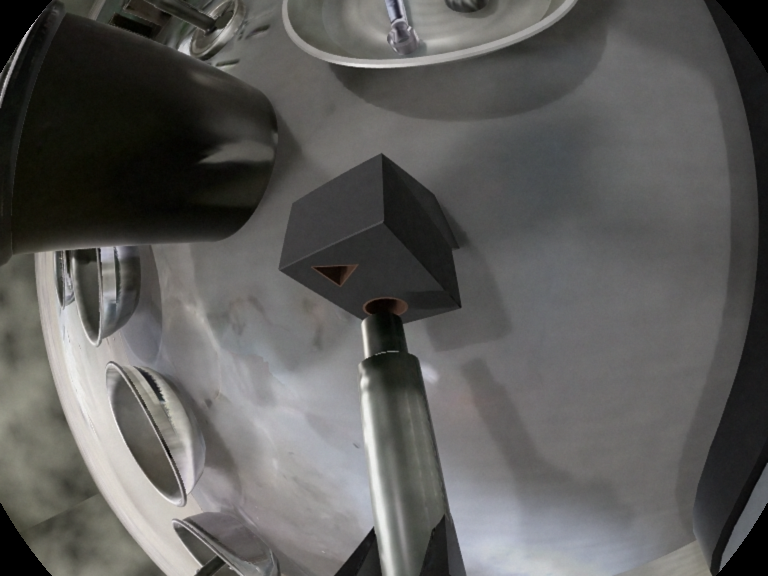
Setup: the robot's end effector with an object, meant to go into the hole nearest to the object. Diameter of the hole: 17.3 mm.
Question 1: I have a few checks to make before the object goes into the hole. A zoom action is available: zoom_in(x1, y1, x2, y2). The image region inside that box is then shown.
zoom_in(270, 270, 490, 490)
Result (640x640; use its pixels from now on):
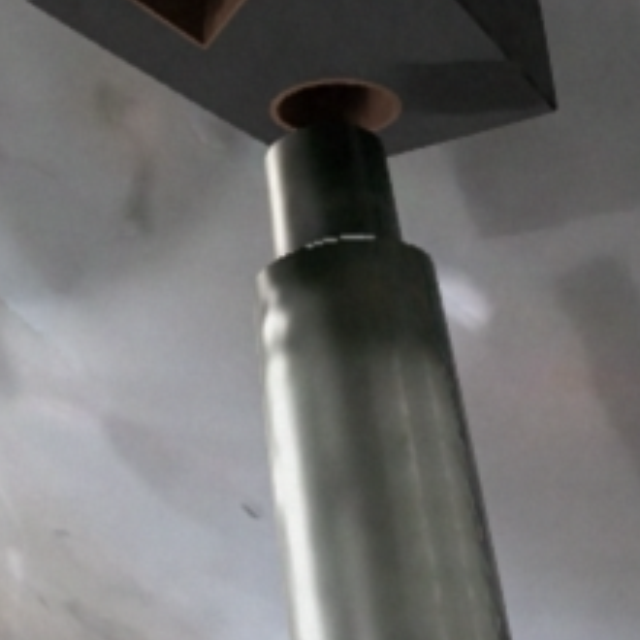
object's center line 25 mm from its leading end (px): [350, 326]
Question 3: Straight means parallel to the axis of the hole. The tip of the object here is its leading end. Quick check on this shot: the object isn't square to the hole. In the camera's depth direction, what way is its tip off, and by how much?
Away from the camera, 11°
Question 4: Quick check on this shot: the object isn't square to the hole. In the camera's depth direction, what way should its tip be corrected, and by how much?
Toward the camera, 11°
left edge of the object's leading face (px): [264, 166]
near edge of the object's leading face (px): [322, 123]
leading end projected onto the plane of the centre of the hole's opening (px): [323, 94]
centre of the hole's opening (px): [335, 110]
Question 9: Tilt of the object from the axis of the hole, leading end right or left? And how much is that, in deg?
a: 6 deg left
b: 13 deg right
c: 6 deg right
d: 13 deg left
a
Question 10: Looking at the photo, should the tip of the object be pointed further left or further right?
It should be pointed further right.
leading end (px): [325, 159]
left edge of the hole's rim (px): [276, 112]
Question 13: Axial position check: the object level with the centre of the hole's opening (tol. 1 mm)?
no
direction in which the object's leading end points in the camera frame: [-0.13, -0.74, 0.66]
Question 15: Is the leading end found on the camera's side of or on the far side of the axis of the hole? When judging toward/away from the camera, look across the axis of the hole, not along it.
camera's side
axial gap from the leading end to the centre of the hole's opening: 10 mm
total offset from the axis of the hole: 6 mm
